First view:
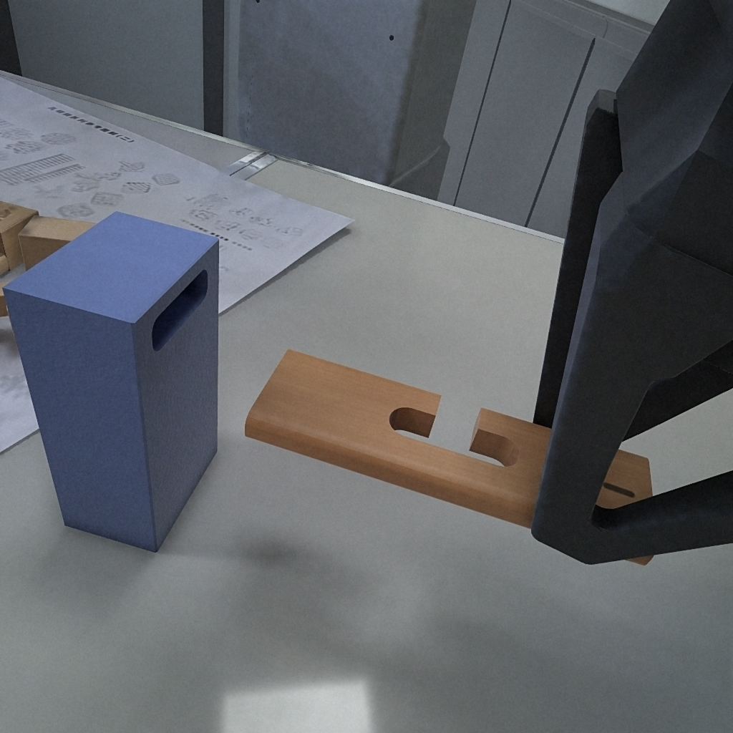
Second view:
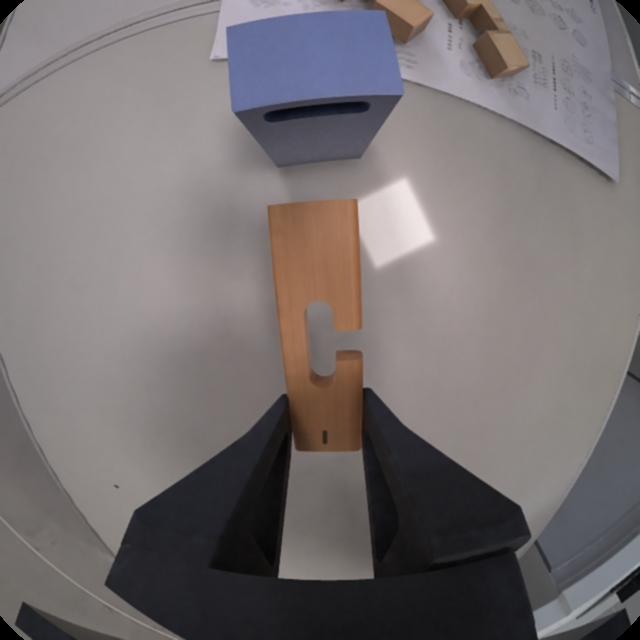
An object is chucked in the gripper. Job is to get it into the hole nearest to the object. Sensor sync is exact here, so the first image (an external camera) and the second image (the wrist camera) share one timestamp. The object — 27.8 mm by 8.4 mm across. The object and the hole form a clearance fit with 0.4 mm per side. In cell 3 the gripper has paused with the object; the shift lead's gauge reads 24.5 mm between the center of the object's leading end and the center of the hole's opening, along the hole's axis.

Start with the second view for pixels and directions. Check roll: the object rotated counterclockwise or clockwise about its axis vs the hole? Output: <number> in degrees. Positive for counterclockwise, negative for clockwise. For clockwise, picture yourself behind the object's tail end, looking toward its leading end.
4.5
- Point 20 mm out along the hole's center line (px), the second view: (326, 179)
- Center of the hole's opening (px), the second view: (316, 110)
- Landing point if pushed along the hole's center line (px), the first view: (175, 364)
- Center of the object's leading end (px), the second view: (312, 202)
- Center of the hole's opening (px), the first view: (182, 308)
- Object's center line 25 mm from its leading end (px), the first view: (365, 420)
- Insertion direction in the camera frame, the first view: [-0.96, -0.26, 0.07]

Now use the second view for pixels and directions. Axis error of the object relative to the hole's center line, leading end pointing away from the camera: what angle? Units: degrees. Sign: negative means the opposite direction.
0.5
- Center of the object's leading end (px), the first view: (269, 390)

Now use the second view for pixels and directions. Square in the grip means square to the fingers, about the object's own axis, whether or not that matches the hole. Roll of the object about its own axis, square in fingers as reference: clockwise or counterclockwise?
Counterclockwise

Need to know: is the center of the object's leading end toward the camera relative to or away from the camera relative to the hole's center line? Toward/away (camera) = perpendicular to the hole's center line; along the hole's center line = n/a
Away
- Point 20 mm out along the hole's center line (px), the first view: (261, 329)
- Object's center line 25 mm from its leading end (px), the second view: (317, 280)

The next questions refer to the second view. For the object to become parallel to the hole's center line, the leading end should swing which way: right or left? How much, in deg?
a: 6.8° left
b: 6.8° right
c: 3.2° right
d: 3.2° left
d

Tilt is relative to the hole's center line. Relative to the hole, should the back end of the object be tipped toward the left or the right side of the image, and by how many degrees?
Toward the right side, 3.2 degrees
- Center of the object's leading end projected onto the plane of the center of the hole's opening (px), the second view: (302, 128)

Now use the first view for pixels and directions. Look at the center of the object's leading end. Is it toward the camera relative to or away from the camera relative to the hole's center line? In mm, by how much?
Away, 6 mm

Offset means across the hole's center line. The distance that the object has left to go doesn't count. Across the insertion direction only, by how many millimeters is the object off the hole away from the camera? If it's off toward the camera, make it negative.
+6 mm
